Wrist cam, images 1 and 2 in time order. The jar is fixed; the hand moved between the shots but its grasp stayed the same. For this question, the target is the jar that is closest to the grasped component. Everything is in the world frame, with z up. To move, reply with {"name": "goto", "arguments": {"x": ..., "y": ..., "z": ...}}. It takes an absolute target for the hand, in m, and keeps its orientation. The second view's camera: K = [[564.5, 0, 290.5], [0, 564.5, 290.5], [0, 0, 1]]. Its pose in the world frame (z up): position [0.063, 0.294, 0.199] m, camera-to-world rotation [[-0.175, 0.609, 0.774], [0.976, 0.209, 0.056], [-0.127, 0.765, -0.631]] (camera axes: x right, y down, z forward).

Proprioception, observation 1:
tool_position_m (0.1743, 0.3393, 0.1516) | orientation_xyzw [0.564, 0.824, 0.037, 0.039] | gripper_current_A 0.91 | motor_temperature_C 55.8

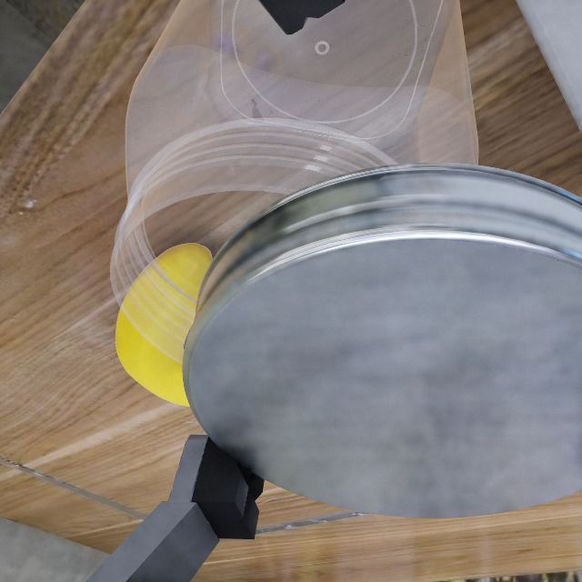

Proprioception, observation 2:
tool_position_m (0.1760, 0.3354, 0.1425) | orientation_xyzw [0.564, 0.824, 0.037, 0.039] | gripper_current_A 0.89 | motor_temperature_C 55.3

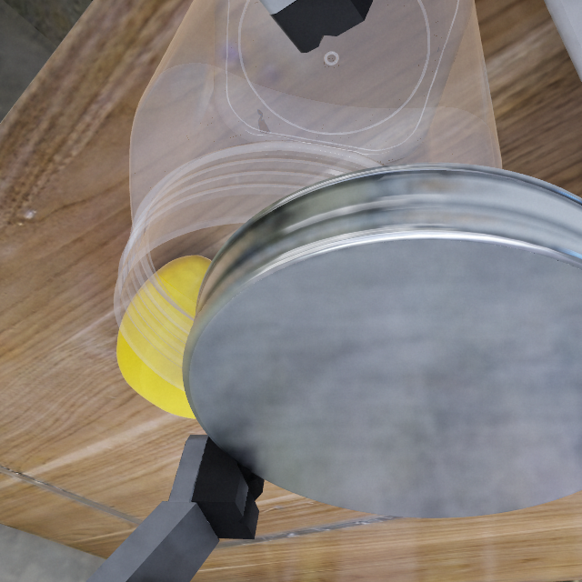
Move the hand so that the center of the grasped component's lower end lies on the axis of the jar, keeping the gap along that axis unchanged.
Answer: {"name": "goto", "arguments": {"x": 0.1927, "y": 0.3124, "z": 0.1425}}

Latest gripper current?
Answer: 0.89 A
